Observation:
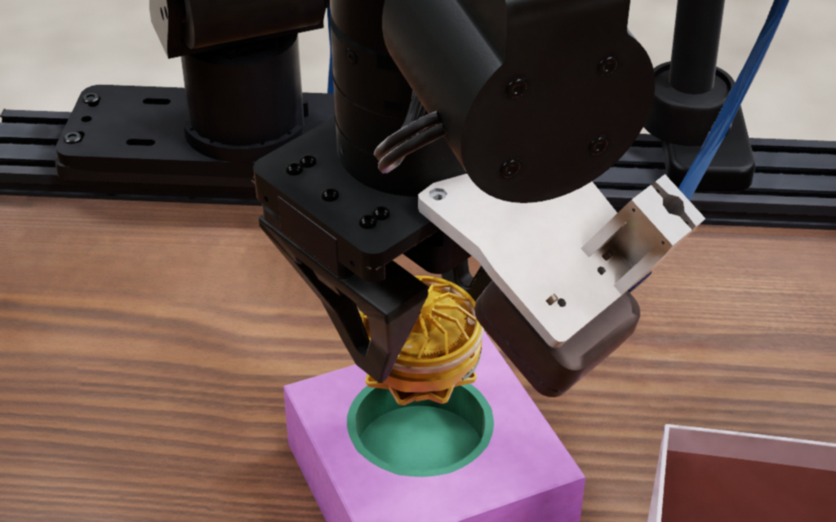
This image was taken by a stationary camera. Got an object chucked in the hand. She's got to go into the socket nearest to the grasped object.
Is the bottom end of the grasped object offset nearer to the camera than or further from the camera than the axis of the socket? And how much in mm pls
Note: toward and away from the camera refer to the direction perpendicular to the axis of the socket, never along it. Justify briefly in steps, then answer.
Leading end at (419, 360), socket at (420, 421)
Gap along the axis ≈ 36.1 mm
Pushed straight in, it lands at (418, 421)
Its miss has a component of 0.7 px nearer to the camera
Scale that way ≈ 1.74 px/mm
Offset = 0.7 / 1.74 = 0.4 mm
=> nearer, 0.4 mm

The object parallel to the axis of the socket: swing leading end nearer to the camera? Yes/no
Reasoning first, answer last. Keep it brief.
Leading end at (419, 360)
20 mm back along its center line: (419, 326)
If it were straight, that would be at (419, 324)
The difference has a component of 2.0 px nearer to the camera
At about 1.72 px/mm, that's 2.0 / 1.72 = 1.2 mm
Its top leans asin(1.2 / 20) = 3° that way, so its leading end points further from the camera
=> yes

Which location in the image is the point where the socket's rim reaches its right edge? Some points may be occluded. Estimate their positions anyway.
(485, 421)

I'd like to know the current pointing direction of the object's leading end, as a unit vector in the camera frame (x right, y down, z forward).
[-0.01, 0.72, 0.69]

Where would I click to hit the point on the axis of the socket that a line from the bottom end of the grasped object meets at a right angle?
(421, 359)
